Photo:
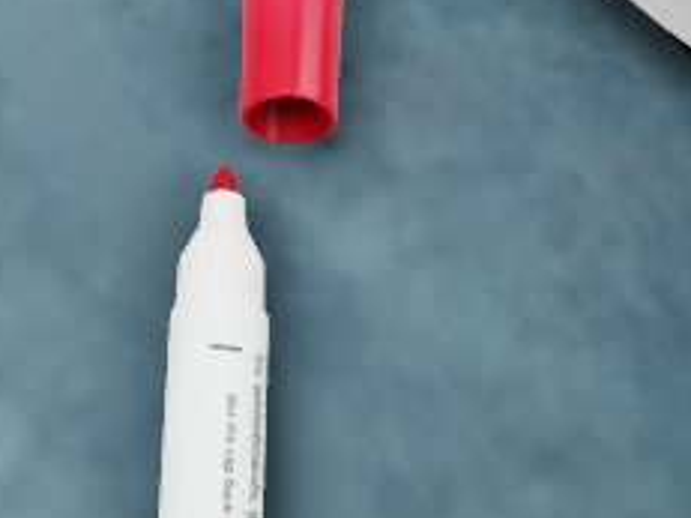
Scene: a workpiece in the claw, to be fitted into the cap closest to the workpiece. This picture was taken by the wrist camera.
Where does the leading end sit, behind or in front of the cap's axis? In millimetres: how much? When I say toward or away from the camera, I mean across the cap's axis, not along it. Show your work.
Leading end at [225, 168], cap at [288, 120]
Gap along the axis ≈ 8.5 mm
Pushed straight in, it lands at [228, 123]
Its miss has a component of 6.5 px away from the viewer
Scale that way ≈ 3.37 px/mm
Offset = 6.5 / 3.37 = 1.9 mm
So: 1.9 mm behind
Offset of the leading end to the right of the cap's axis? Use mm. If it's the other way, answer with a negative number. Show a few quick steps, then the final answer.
Leading end at [225, 168], cap at [288, 120]
Gap along the axis ≈ 8.5 mm
Pushed straight in, it lands at [228, 123]
Its miss has a component of 60.3 px to the left
Scale that way ≈ 6.3 px/mm
Offset = 60.3 / 6.3 = 9.6 mm
So: -9.6
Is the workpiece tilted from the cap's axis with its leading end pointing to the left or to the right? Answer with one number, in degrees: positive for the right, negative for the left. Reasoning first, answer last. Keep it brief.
Leading end at [225, 168]
50 mm back along its center line: [212, 471]
If it were straight, that would be at [204, 472]
The difference has a component of 8.4 px to the right
At about 7.04 px/mm, that's 8.4 / 7.04 = 1.2 mm
Its rear end leans asin(1.2 / 50) = 1° that way, so its leading end points to the left
So: -1
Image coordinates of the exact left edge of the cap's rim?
[246, 117]
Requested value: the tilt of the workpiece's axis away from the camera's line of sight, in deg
58
